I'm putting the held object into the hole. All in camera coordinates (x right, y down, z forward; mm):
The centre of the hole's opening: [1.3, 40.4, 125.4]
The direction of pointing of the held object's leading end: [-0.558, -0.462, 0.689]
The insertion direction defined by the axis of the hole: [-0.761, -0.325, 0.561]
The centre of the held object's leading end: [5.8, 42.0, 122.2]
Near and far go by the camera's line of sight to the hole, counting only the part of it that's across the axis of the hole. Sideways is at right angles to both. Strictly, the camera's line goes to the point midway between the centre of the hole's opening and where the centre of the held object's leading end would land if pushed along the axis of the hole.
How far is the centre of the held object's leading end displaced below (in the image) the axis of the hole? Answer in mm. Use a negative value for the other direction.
-0.3

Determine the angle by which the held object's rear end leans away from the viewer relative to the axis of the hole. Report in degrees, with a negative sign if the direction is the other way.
-6

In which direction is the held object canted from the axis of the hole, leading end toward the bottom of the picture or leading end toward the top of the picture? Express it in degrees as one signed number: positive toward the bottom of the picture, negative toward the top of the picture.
-15
